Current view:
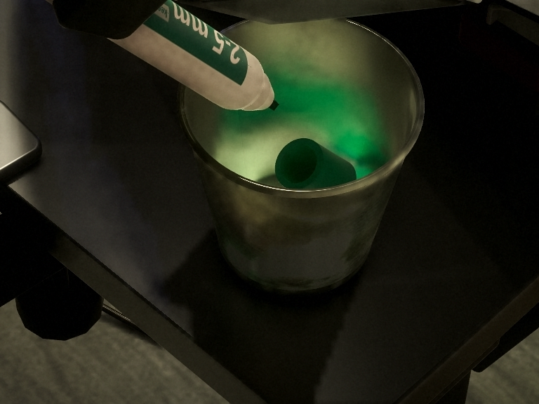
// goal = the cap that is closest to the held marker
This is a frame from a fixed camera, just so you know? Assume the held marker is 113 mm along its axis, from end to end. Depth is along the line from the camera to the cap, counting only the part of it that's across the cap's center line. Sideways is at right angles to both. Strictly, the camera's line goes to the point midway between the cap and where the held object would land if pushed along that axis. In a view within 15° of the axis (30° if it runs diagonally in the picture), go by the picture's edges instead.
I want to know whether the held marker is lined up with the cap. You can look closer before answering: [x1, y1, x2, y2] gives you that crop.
[190, 10, 400, 220]
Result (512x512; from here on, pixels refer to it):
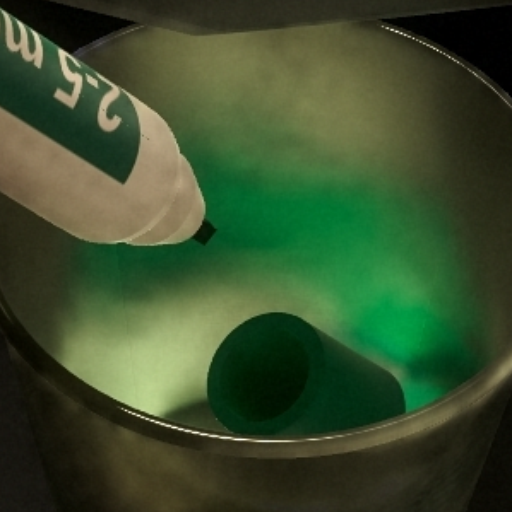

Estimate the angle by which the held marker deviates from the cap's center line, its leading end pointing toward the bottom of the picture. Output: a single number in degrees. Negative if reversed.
-2

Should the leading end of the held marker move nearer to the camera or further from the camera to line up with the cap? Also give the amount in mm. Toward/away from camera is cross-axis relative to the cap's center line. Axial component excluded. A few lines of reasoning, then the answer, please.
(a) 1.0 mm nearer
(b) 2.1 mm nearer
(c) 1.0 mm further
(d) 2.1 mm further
Leading end at [202, 228], cap at [264, 374]
Gap along the axis ≈ 29.0 mm
Pushed straight in, it lands at [316, 313]
Its miss has a component of 6.5 px nearer to the camera
Scale that way ≈ 6.7 px/mm
Offset = 6.5 / 6.7 = 1.0 mm
=> c

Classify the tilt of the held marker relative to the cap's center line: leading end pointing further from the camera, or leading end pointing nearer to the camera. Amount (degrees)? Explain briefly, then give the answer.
Leading end at [202, 228]
30 mm back along its center line: [74, 146]
If it were straight, that would be at [72, 132]
The difference has a component of 9.7 px nearer to the camera
At about 7.01 px/mm, that's 9.7 / 7.01 = 1.4 mm
Its tail end leans asin(1.4 / 30) = 3° that way, so its leading end points further from the camera
=> 3° further

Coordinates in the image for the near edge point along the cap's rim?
[298, 398]

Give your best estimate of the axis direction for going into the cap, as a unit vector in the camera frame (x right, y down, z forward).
[0.48, 0.32, 0.82]

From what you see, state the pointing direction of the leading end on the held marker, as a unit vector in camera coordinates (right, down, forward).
[0.48, 0.26, 0.84]

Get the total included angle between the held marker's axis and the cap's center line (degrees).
4
